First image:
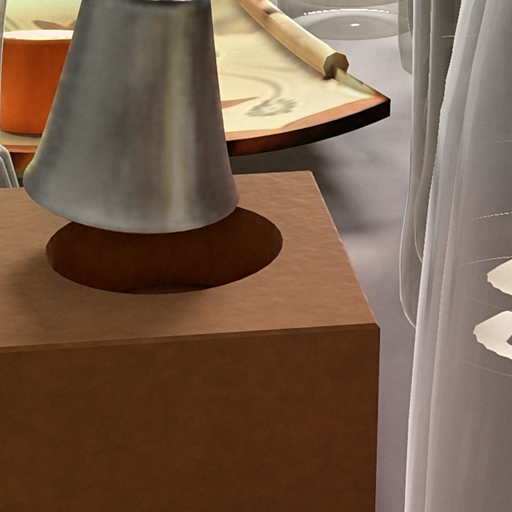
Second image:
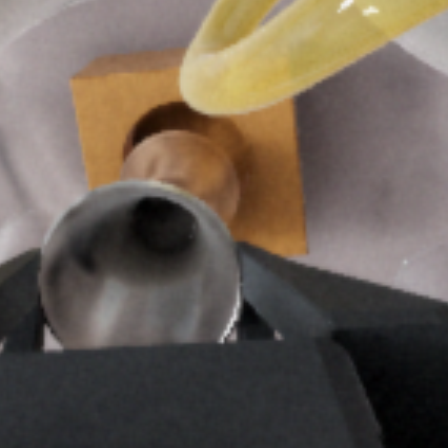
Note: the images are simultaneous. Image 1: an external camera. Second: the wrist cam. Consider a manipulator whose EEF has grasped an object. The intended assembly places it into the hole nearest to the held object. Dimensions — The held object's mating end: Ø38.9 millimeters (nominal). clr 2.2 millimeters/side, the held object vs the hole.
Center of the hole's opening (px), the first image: (164, 242)
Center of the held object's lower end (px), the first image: (131, 188)
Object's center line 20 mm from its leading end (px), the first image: (140, 82)
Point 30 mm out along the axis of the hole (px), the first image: (155, 83)
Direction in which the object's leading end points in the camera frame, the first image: [-0.11, 0.88, 0.46]
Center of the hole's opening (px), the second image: (186, 164)
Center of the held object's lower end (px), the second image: (178, 190)
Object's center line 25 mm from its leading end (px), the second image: (170, 209)
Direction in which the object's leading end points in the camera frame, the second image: [0.04, -0.14, 0.99]
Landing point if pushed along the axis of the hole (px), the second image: (182, 179)
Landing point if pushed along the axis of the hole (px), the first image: (135, 240)
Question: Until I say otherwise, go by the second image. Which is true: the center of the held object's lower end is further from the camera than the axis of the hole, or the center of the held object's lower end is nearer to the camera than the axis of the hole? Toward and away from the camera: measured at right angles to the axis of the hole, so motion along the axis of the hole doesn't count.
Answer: Further
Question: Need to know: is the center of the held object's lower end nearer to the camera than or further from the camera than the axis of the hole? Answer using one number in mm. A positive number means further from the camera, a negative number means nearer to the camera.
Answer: +5.6
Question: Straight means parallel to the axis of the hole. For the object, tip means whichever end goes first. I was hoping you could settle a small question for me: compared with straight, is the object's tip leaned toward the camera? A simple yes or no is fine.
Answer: No
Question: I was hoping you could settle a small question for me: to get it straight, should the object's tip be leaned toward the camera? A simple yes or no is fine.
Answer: Yes
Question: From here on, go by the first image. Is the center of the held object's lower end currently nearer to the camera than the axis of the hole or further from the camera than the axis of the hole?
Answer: Further
